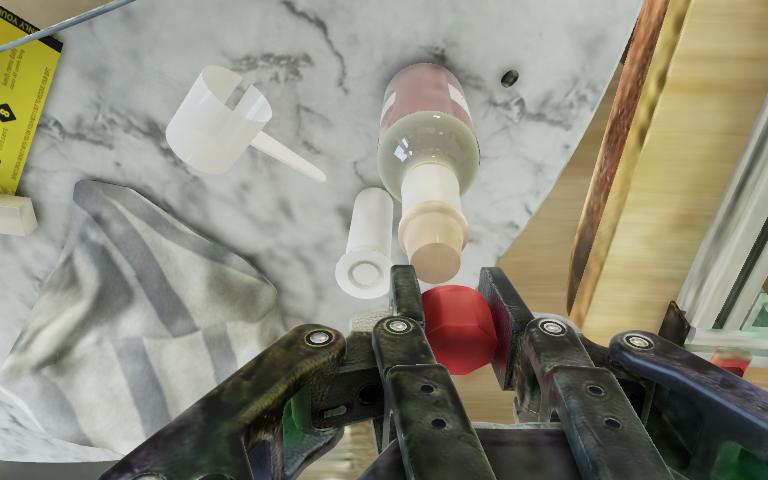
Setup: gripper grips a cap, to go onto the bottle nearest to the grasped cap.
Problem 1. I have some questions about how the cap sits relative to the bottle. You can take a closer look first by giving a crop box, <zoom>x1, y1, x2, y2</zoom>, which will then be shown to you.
<zoom>350, 190, 560, 400</zoom>
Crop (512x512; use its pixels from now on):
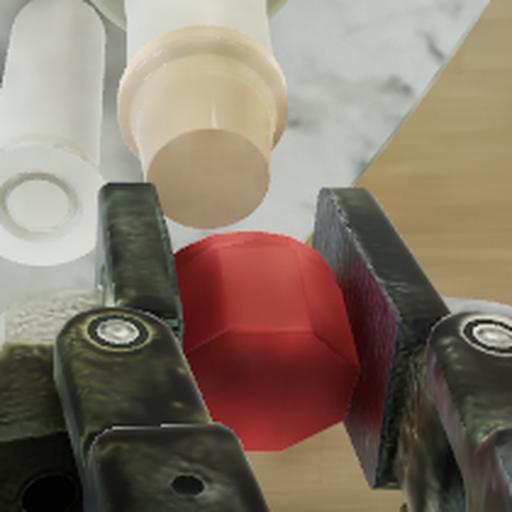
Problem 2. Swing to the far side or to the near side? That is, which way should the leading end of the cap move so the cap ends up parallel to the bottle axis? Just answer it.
far side
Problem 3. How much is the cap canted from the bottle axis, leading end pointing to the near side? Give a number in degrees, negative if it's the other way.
9.0
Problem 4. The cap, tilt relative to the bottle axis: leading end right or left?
left
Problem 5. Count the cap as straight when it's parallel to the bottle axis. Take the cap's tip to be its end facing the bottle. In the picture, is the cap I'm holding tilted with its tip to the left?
Yes
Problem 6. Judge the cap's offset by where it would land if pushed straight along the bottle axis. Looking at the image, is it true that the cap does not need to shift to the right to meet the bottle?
Yes
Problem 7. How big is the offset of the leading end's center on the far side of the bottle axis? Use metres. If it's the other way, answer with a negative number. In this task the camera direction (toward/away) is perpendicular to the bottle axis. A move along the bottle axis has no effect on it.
-0.001
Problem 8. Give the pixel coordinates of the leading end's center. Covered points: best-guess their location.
[239, 297]
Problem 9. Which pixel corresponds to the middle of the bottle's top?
[207, 180]
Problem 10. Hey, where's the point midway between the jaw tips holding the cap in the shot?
[226, 249]
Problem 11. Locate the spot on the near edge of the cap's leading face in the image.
[235, 230]
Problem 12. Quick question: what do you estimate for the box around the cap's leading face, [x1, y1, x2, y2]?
[144, 229, 334, 358]
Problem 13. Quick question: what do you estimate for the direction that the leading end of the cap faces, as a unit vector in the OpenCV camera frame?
[-0.03, -0.66, 0.75]
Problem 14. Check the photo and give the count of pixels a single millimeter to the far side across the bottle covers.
5.8
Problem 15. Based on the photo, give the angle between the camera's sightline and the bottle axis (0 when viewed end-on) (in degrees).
35.3
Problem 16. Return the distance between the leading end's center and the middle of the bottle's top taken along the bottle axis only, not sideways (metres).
0.026
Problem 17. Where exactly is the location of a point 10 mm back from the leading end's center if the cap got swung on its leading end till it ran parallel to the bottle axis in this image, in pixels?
[245, 352]
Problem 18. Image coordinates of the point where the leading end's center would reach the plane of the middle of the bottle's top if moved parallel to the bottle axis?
[227, 175]
